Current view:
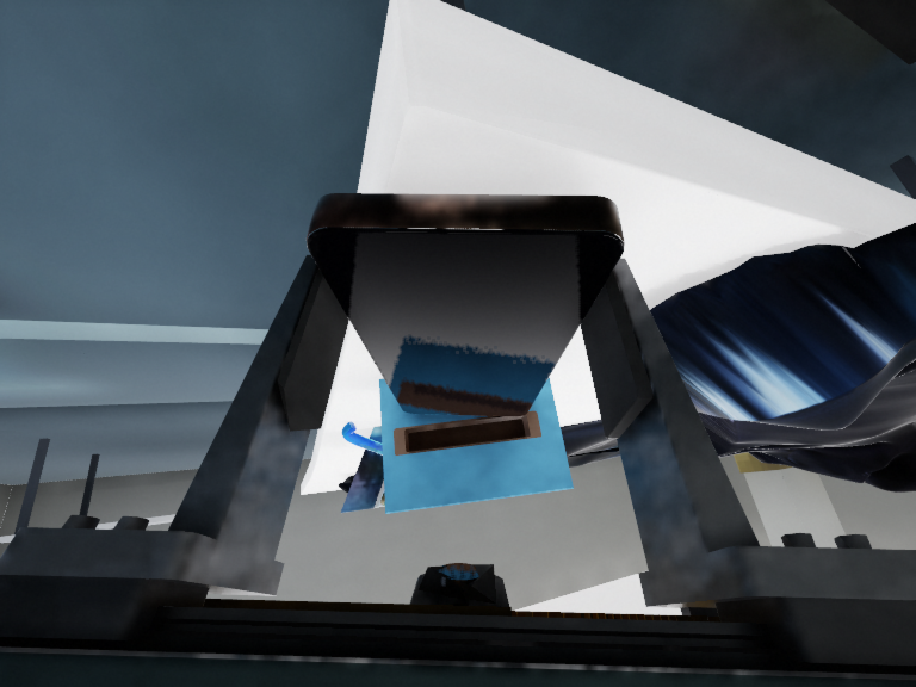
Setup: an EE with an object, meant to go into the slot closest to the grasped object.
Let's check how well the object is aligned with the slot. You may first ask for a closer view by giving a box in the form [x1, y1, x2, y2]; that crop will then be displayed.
[280, 120, 700, 540]
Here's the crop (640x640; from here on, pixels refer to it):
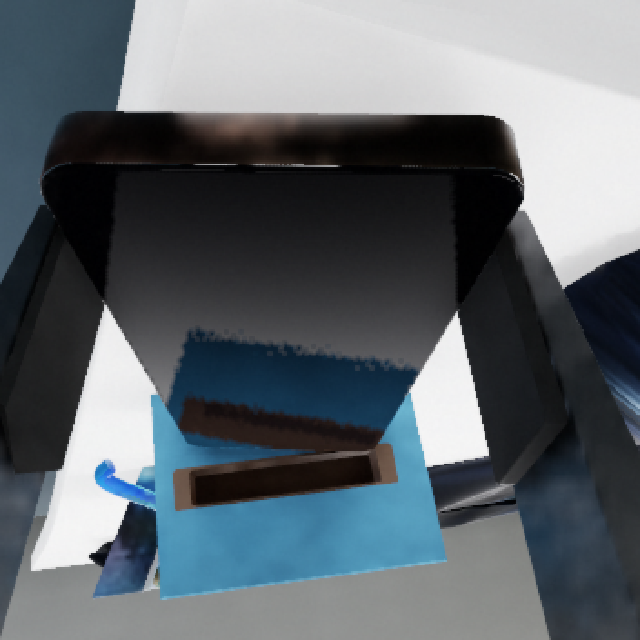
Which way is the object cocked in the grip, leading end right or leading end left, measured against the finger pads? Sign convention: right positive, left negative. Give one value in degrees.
0
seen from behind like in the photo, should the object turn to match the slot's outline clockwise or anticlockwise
anticlockwise
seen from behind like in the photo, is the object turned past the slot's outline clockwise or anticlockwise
clockwise
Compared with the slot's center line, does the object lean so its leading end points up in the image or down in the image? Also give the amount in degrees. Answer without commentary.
Down, 4°
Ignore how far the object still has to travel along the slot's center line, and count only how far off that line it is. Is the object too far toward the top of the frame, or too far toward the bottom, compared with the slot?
Too far toward the top
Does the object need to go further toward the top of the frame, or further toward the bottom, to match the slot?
Further toward the bottom
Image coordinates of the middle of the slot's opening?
(284, 476)
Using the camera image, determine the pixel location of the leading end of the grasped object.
(281, 435)
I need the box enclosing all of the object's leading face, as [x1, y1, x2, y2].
[196, 419, 366, 452]
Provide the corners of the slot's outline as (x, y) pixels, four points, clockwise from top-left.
(189, 470), (375, 447), (381, 481), (191, 505)
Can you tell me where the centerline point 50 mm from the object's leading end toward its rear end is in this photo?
(280, 393)
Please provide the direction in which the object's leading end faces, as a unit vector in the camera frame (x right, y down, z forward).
[0.02, 0.42, 0.91]
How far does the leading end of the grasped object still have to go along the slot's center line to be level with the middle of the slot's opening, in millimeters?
Hard to tell from nearly end-on: probably 0 to 20 mm. A side view would help.
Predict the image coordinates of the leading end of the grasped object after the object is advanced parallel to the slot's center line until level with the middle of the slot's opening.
(281, 437)
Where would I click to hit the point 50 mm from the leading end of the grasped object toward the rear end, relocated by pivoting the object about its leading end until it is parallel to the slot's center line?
(282, 402)
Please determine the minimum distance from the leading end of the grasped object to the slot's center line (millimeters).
15.2 mm
